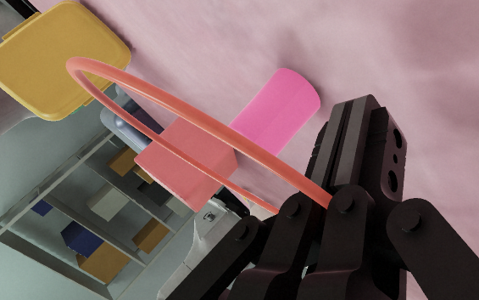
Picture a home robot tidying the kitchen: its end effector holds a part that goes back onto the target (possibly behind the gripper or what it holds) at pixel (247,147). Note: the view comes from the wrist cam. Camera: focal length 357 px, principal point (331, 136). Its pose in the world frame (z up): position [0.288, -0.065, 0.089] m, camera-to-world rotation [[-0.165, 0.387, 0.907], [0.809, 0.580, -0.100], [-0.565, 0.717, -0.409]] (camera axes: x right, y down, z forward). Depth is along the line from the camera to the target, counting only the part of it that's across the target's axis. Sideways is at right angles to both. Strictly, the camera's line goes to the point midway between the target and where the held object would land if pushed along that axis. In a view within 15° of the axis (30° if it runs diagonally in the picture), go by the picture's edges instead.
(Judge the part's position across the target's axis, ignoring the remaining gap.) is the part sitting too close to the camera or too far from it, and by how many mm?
too close to the camera, 14.9 mm
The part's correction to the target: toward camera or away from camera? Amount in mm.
Away from camera, 14.9 mm.
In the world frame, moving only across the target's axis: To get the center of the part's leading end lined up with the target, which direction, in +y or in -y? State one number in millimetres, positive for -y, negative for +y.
7.5
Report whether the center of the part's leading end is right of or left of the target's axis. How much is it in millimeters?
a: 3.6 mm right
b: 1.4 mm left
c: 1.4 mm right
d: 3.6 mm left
a
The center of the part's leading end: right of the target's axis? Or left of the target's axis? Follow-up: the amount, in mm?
right, 3.6 mm
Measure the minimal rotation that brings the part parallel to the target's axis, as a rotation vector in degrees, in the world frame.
[7, -6, 0]
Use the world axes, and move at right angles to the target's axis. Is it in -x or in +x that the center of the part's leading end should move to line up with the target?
+x
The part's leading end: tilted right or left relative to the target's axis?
left
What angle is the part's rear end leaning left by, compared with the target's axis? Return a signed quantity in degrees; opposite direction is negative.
-8
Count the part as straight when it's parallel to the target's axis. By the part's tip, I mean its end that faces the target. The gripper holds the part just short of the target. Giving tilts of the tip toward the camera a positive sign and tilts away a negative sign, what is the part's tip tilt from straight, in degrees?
+4°
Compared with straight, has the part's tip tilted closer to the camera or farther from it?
Closer to the camera.
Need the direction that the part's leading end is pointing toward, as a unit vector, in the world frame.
[-0.10, -0.12, -0.99]
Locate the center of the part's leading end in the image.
(237, 170)
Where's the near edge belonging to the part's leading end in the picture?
(265, 148)
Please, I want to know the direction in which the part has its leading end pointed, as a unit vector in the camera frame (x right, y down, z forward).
[0.48, -0.82, 0.32]
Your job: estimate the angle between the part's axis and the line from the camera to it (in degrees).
83 deg
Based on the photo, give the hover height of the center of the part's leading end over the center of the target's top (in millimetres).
14.4 mm
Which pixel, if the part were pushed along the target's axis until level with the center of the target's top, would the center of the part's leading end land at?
(258, 146)
